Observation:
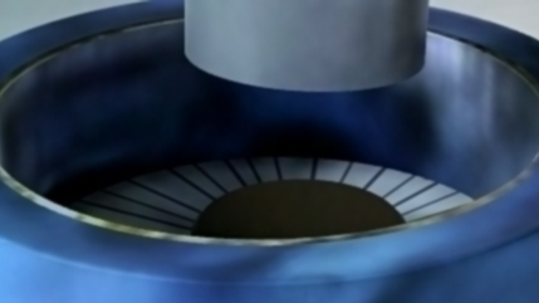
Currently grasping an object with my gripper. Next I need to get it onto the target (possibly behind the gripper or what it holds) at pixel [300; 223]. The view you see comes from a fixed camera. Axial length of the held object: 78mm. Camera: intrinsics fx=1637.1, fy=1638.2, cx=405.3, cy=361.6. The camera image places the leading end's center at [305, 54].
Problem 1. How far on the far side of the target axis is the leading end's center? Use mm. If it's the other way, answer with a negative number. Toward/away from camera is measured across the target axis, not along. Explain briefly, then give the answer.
Leading end at [305, 54], target at [300, 223]
Gap along the axis ≈ 22.7 mm
Pushed straight on, it lands at [306, 209]
Its miss has a component of 13.5 px further from the camera
Scale that way ≈ 3.31 px/mm
Offset = 13.5 / 3.31 = 4.1 mm
So: 4.1

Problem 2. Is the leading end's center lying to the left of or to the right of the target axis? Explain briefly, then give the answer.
Leading end at [305, 54], target at [300, 223]
Gap along the axis ≈ 22.7 mm
Pushed straight on, it lands at [306, 209]
Its miss has a component of 7.0 px to the right
Scale that way ≈ 7.29 px/mm
Offset = 7.0 / 7.29 = 1.0 mm
So: right

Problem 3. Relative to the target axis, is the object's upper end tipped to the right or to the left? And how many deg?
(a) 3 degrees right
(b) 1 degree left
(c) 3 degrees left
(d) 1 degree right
a

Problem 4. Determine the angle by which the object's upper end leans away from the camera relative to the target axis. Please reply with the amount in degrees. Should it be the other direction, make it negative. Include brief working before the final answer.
If it were straight, the object would be seen about 69° from end-on
It's seen about 73° from end-on
Its upper end leans 73 - 69 = 4° further from the camera, so its leading end points nearer to the camera
So: 4

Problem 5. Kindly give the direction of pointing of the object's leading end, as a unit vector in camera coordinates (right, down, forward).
[-0.06, 0.89, 0.45]

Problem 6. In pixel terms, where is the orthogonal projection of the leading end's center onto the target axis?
[298, 65]
